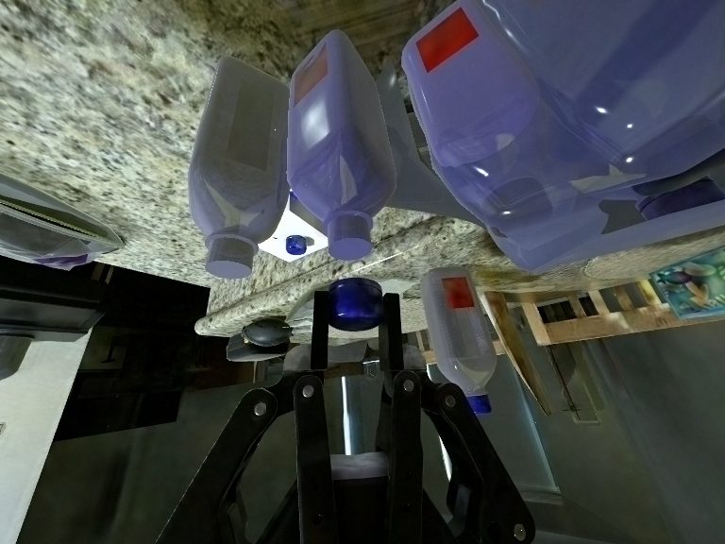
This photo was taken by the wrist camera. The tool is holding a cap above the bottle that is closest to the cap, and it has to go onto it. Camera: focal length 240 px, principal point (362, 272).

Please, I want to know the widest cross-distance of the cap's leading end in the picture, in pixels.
55

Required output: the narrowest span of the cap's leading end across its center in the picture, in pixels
25

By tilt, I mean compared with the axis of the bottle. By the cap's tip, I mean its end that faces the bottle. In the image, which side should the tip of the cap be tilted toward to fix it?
Left

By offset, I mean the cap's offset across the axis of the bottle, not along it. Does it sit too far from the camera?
Yes.

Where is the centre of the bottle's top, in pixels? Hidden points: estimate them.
(350, 250)

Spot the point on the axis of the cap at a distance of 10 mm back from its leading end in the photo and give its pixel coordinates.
(354, 307)

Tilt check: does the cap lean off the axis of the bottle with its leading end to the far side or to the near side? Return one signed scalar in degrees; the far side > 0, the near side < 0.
6.7

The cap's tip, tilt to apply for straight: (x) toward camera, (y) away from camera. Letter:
x

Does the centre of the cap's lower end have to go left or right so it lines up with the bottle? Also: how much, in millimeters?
0 mm

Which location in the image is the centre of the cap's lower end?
(354, 291)

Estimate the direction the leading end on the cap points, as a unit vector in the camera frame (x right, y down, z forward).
[-0.03, -0.85, 0.52]

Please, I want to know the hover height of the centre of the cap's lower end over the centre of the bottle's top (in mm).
25

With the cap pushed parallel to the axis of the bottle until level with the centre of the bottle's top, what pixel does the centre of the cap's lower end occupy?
(350, 252)
